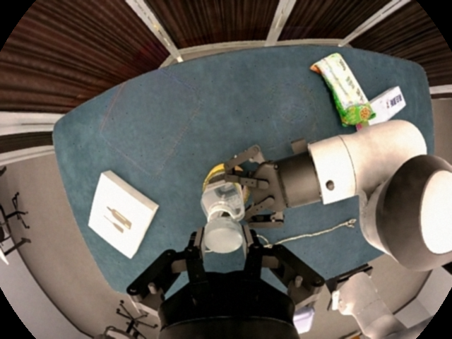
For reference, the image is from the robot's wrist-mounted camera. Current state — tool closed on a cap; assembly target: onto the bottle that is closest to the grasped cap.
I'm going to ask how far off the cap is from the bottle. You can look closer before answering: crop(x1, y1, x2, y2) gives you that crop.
crop(170, 180, 270, 280)
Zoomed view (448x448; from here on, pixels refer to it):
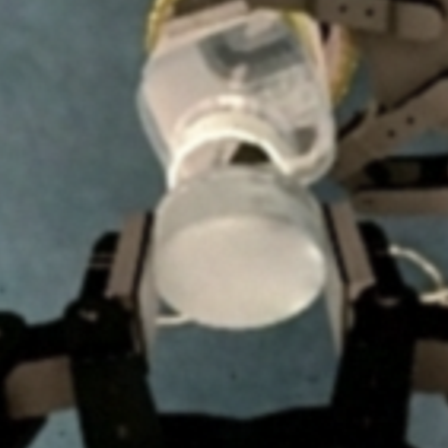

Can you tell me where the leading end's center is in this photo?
(238, 224)

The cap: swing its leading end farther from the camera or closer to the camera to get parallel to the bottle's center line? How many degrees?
Farther, 14°

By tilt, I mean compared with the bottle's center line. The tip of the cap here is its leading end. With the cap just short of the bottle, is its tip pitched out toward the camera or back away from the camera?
Out toward the camera

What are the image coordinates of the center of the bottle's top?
(228, 185)

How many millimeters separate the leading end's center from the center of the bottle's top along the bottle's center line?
30.9 mm

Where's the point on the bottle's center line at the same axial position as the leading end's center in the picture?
(220, 244)

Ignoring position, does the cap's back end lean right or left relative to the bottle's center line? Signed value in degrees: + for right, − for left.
7

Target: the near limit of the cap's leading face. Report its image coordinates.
(248, 163)

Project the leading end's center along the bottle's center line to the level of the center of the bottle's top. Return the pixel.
(244, 167)

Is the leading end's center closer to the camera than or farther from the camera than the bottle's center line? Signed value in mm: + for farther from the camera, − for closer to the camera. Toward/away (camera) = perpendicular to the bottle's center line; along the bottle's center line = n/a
-6.4

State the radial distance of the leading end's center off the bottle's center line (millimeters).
7.4 mm
